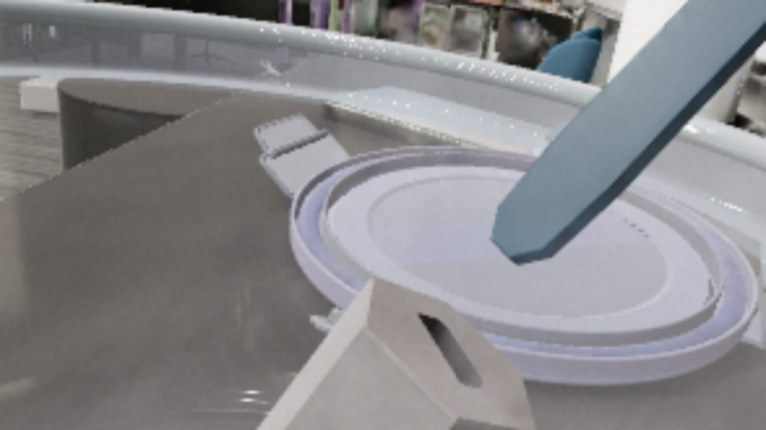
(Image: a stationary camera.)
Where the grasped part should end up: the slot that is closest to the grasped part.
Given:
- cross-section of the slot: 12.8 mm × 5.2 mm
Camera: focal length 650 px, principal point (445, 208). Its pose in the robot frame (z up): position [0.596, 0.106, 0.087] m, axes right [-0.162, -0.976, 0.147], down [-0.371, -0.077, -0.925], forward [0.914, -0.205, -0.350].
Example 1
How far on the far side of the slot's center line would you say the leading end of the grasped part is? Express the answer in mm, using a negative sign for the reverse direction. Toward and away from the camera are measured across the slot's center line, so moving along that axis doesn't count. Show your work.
Leading end at (503, 252), slot at (451, 350)
Gap along the axis ≈ 14.2 mm
Pushed straight in, it lands at (430, 344)
Its miss has a component of 9.1 px towards the camera
Scale that way ≈ 3.13 px/mm
Offset = 9.1 / 3.13 = 2.9 mm
Final answer: -2.9

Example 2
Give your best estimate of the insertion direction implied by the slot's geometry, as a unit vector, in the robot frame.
[0.00, 0.47, -0.88]

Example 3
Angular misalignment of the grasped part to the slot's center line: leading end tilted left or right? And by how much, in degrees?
6° left

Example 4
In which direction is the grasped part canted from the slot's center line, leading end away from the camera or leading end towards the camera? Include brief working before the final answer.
If it were straight, the grasped part would be seen about 78° from end-on
It's seen about 85° from end-on
Its rear end leans 85 - 78 = 7° away from the camera, so its leading end points towards the camera
Final answer: towards

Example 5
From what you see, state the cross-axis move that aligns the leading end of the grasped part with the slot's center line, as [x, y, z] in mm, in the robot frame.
[1.4, -3.1, -1.6]

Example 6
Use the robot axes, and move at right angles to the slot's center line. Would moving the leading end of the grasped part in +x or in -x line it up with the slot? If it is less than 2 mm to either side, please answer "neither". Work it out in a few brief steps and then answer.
Move right ≈ 2.4 mm, along [-0.47, -0.78, -0.42]
Move away from the camera ≈ 2.9 mm, along [0.88, -0.42, -0.22]
x: 2.4 × -0.47 + 2.9 × 0.88 = 1.4 mm
Final answer: neither

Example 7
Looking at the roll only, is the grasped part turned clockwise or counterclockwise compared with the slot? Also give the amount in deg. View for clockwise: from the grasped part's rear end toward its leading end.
3° counterclockwise

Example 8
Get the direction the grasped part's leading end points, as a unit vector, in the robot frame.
[-0.07, 0.60, -0.80]

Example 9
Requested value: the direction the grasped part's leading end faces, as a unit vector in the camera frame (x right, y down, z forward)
[-0.69, 0.72, 0.09]

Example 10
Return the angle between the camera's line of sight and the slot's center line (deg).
68

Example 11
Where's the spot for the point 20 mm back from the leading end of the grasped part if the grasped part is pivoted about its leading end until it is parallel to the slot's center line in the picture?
(616, 111)

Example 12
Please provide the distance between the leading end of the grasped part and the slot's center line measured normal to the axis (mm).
3.8
